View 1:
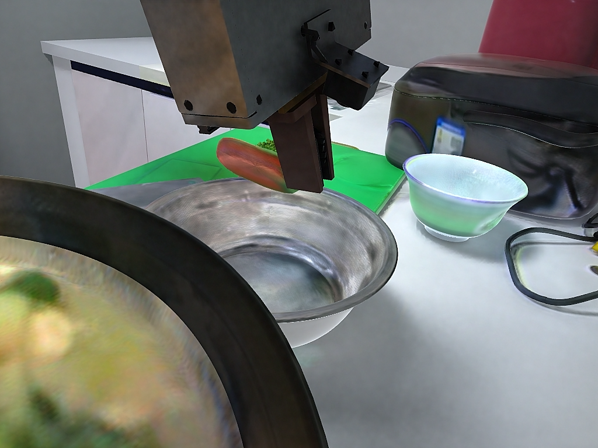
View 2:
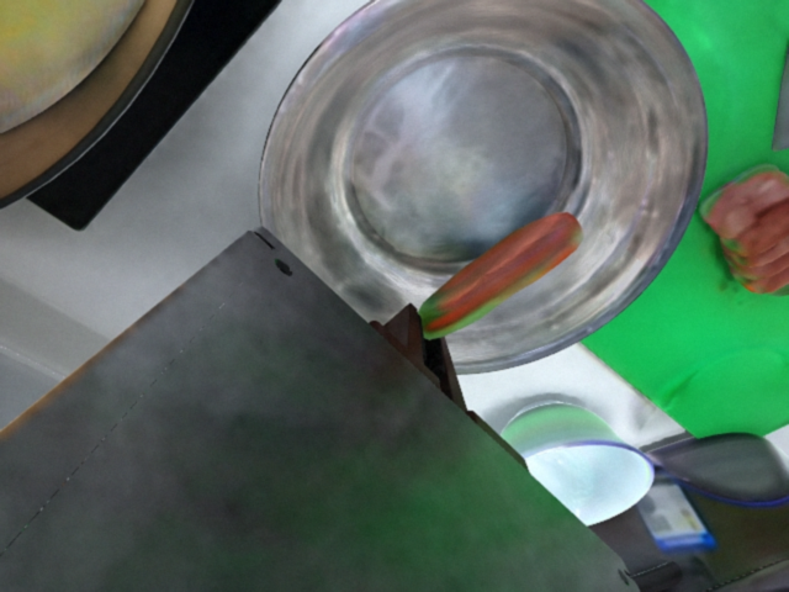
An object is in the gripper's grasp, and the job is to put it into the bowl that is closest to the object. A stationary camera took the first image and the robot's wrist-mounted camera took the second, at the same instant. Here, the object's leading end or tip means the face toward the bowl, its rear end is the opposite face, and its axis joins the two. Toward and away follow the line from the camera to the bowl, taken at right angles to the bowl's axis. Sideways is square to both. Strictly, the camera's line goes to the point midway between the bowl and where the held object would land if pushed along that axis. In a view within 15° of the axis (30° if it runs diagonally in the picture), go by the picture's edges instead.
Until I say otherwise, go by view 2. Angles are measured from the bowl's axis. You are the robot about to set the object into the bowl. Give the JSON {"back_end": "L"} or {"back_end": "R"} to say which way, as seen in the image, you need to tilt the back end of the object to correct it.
{"back_end": "R"}

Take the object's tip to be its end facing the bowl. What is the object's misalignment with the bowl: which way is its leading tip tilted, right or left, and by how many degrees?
Right, 5 degrees

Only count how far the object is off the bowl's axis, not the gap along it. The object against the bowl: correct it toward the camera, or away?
away

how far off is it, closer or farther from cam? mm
closer, 14.0 mm

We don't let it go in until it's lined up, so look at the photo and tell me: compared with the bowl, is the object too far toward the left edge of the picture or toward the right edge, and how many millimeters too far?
Toward the left edge, 4.5 mm

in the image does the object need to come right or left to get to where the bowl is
right

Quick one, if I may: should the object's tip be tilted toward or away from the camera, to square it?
Away

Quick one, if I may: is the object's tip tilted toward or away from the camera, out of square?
Toward

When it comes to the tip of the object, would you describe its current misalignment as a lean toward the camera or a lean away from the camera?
Toward
